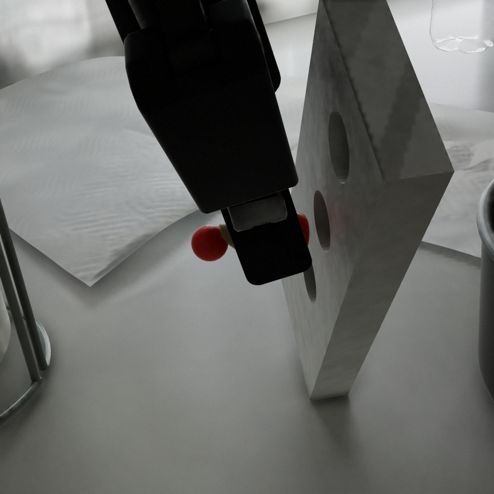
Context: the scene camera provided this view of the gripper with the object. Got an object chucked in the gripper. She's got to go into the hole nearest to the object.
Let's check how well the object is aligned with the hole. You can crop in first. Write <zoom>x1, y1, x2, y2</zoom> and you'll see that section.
<zoom>120, 120, 330, 330</zoom>
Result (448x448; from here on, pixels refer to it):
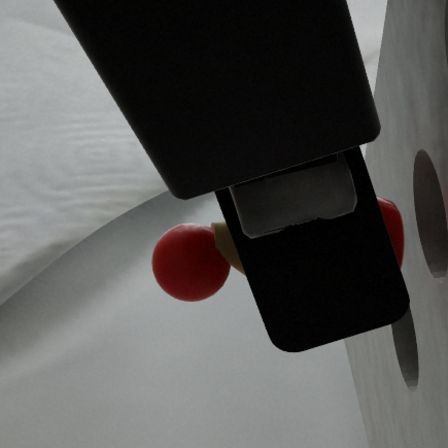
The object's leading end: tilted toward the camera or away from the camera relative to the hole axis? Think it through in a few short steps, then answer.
If it were straight, the object would be seen about 79° from end-on
It's seen about 75° from end-on
Its rear end leans 79 - 75 = 4° toward the camera, so its leading end points away from the camera
Final answer: away
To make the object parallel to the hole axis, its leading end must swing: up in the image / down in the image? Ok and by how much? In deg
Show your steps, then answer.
Leading end at [395, 241]
30 mm back along its center line: [205, 243]
If it were straight, that would be at [205, 270]
The difference has a component of 26.9 px up in the image
At about 6.52 px/mm, that's 26.9 / 6.52 = 4.1 mm
Its rear end leans asin(4.1 / 30) = 8° that way, so its leading end points down in the image
Final answer: up, 8 degrees
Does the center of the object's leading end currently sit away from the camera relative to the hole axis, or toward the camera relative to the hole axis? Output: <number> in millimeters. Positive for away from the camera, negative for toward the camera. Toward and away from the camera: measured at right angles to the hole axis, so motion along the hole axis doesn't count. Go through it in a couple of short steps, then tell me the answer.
Leading end at [395, 241], hole at [430, 216]
Gap along the axis ≈ 5.7 mm
Pushed straight in, it lands at [431, 236]
Its miss has a component of 2.2 px away from the camera
Scale that way ≈ 1.41 px/mm
Offset = 2.2 / 1.41 = 1.6 mm
Final answer: 1.6
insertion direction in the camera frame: [0.98, -0.15, 0.11]
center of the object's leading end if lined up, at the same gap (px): [394, 221]
